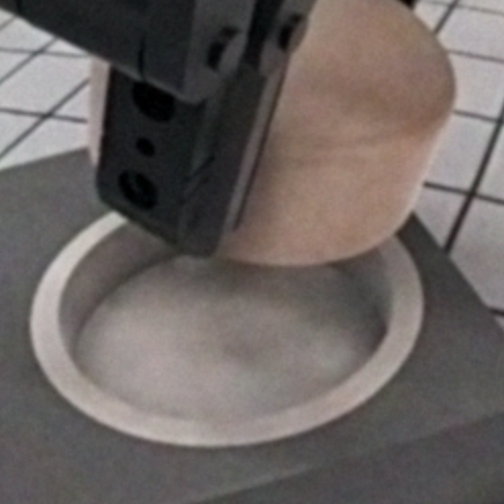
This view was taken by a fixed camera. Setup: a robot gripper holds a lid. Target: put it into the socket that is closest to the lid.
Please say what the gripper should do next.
Tilt the lid's back end 13.1 degrees left and 8.9 degrees away from the camera, pivoting on its lower end. Move the lid 8.8 mm left and 13.7 mm toward the camera. Then push it straight in.
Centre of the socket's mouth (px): [224, 290]
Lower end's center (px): [256, 142]
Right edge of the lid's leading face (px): [413, 159]
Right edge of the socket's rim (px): [392, 277]
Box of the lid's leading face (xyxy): [88, 49, 416, 266]
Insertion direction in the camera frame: [0.15, 0.67, 0.73]
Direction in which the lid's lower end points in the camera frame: [-0.07, 0.55, 0.83]
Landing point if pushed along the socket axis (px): [263, 243]
